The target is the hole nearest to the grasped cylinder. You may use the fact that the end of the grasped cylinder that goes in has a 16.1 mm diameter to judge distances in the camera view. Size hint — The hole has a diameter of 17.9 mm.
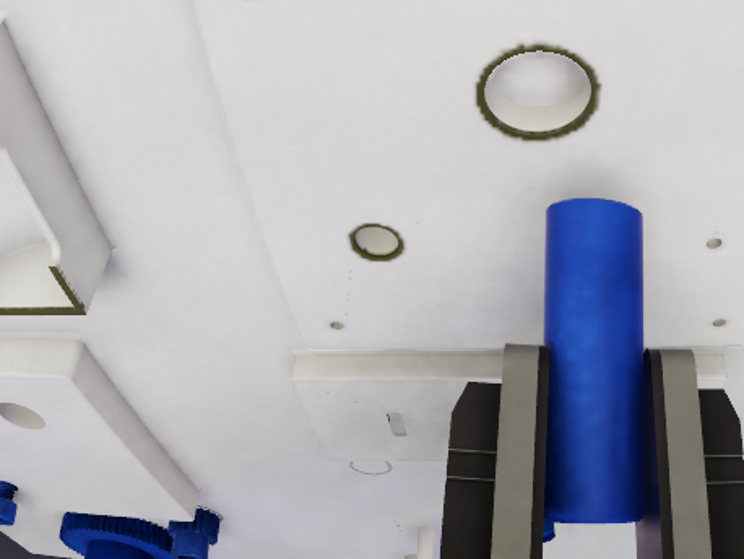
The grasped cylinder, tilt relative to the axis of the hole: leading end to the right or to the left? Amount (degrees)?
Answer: 4.3° right

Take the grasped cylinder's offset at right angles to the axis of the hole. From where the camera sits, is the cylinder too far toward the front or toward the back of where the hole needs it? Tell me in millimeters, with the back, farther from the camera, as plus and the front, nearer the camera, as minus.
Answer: +10 mm

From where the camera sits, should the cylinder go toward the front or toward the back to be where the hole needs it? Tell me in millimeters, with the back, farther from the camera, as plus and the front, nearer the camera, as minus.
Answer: -10 mm

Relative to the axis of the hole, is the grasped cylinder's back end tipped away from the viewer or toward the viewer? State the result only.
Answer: away

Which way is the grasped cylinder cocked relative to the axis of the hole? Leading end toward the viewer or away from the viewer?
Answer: toward

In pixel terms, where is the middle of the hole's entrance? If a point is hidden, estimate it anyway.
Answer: [537, 95]

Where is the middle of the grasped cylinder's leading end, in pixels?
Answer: [594, 210]

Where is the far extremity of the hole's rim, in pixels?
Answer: [541, 135]

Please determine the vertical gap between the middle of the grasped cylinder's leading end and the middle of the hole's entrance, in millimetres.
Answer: 17

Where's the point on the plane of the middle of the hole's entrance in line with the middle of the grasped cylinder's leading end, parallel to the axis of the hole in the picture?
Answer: [588, 138]

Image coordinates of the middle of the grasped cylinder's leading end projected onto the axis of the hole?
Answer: [539, 166]
